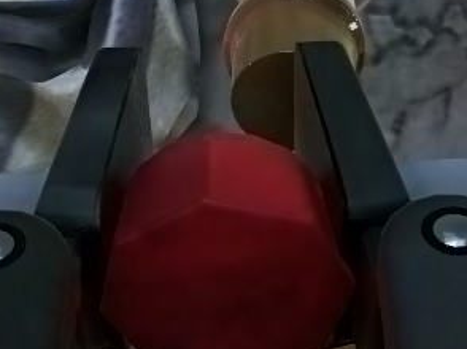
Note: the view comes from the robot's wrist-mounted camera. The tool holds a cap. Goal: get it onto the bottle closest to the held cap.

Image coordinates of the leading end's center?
(224, 222)
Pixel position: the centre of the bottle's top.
(288, 104)
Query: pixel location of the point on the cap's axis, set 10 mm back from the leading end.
(225, 276)
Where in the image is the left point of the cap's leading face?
(120, 210)
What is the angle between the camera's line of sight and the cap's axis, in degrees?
34°
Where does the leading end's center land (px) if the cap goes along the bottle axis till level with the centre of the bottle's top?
(252, 95)
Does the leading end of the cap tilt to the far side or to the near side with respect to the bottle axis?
far side
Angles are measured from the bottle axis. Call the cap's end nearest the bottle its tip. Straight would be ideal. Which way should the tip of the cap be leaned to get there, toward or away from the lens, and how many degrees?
Toward the lens, 9°
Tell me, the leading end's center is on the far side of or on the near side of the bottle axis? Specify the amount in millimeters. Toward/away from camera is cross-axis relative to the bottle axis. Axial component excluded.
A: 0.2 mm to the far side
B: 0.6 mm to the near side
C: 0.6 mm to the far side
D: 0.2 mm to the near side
B
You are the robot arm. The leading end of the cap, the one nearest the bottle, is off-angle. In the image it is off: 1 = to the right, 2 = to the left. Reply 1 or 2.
2
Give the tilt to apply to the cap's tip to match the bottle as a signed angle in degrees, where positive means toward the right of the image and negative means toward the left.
+8°
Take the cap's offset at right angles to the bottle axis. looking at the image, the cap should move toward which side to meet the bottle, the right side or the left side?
the right side
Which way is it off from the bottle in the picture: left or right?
Left
